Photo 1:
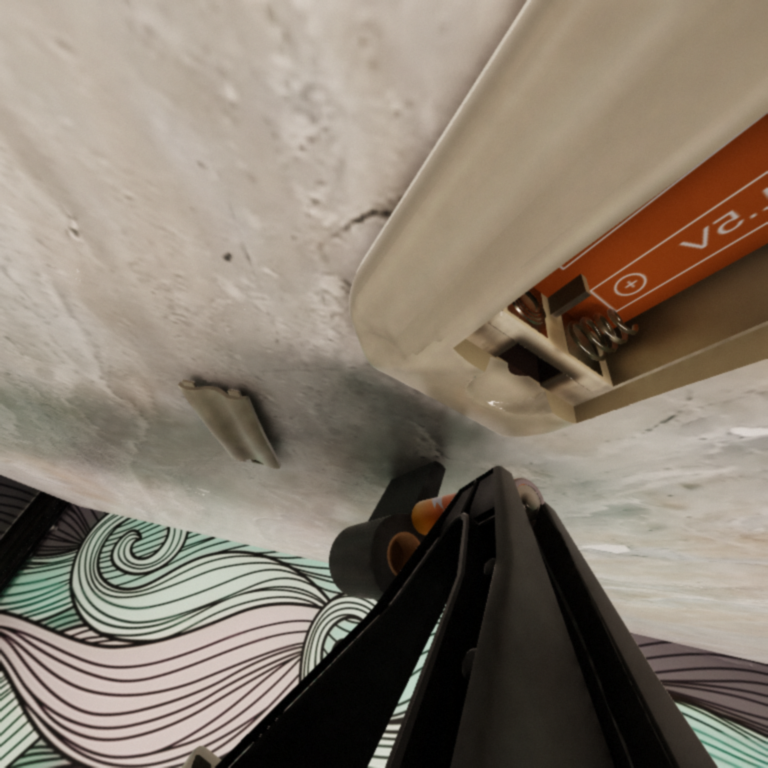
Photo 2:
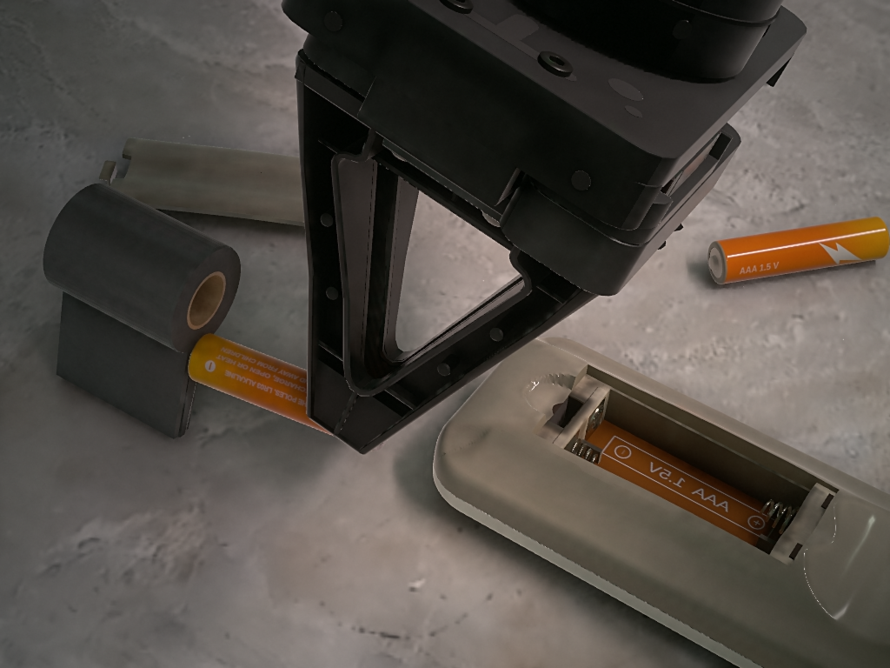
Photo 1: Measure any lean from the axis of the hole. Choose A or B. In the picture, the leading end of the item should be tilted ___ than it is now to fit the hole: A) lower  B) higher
A

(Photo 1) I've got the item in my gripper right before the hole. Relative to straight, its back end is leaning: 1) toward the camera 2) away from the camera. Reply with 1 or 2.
1

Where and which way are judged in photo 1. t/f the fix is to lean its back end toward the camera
false

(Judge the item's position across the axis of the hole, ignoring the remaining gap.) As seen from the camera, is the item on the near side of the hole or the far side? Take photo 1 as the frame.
far

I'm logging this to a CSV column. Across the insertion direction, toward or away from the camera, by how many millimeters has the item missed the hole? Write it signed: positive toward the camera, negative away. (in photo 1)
-8

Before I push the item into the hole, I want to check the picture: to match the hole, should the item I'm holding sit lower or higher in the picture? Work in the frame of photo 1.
lower

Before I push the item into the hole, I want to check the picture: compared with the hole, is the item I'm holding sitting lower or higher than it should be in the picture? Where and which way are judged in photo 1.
higher

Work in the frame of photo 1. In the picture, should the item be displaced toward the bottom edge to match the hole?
Yes
